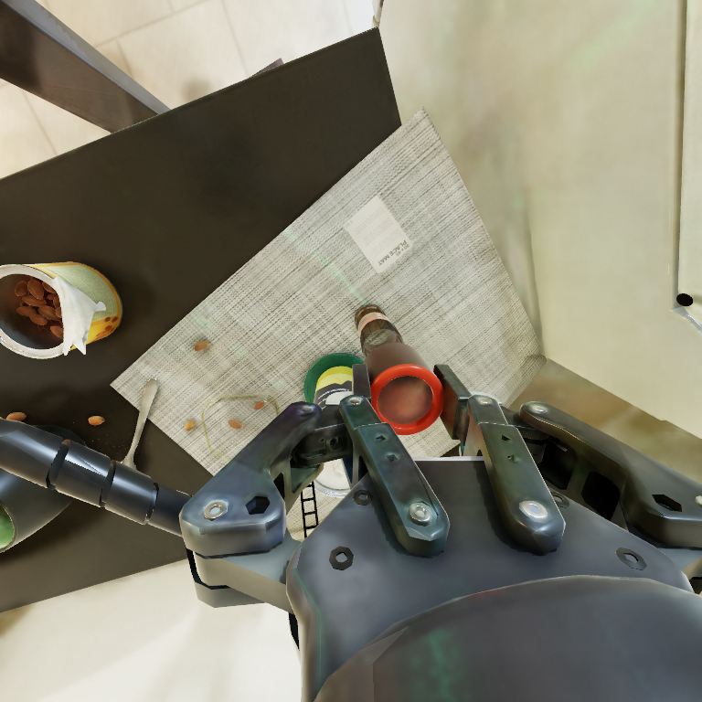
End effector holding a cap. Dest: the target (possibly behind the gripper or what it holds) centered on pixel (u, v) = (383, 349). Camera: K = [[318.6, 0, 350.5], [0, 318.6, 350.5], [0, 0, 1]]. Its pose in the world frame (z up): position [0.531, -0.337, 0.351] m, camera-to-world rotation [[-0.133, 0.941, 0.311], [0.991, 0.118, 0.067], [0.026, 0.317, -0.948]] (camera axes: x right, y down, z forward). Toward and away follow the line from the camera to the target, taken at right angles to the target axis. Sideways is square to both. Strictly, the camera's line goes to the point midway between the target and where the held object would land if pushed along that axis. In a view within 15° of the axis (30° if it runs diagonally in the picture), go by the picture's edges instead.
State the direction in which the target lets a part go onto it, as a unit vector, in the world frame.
[0.00, 0.00, -1.00]
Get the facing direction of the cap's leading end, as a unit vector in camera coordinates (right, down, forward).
[-0.01, -0.32, 0.95]
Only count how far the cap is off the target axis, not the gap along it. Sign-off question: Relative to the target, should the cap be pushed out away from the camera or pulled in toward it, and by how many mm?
Out away from the camera, 4.3 mm
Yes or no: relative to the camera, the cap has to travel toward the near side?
No
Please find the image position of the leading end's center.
(393, 373)
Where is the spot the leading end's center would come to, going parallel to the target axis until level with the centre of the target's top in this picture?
(381, 344)
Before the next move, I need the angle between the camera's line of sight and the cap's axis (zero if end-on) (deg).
24 deg
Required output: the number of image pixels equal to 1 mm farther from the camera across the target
1.2
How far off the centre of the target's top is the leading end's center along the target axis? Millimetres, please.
57.2 mm
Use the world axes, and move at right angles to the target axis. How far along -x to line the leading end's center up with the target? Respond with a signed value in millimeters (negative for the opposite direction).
-3.8
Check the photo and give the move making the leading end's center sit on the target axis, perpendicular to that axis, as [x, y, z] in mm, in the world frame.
[3.8, 2.0, 0.0]
